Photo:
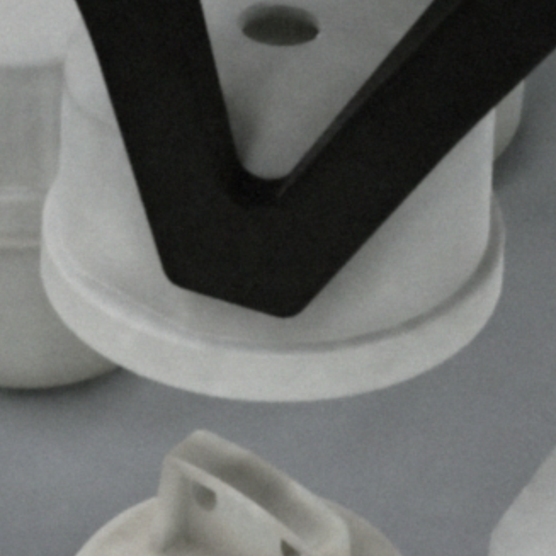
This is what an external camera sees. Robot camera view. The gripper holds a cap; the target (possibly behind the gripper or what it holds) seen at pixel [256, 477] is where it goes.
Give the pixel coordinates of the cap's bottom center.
x=270, y=266
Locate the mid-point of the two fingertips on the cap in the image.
x=291, y=167
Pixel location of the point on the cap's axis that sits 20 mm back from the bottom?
x=277, y=112
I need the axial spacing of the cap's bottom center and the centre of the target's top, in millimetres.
26.8 mm
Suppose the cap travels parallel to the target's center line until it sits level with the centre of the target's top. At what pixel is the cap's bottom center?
x=265, y=441
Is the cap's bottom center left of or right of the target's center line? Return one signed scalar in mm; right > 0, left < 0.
+1.0
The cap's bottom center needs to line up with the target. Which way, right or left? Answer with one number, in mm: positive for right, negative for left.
-1.0
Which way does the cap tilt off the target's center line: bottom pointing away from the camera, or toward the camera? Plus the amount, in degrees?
toward, 7°
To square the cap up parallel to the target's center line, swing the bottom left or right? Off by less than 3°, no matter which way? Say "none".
none
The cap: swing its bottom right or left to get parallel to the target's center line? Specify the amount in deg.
right, 1°
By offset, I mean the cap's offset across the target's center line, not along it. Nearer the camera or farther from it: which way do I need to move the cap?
Nearer the camera.
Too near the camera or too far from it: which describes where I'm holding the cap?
Too far from it.
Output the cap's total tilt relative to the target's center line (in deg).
7°
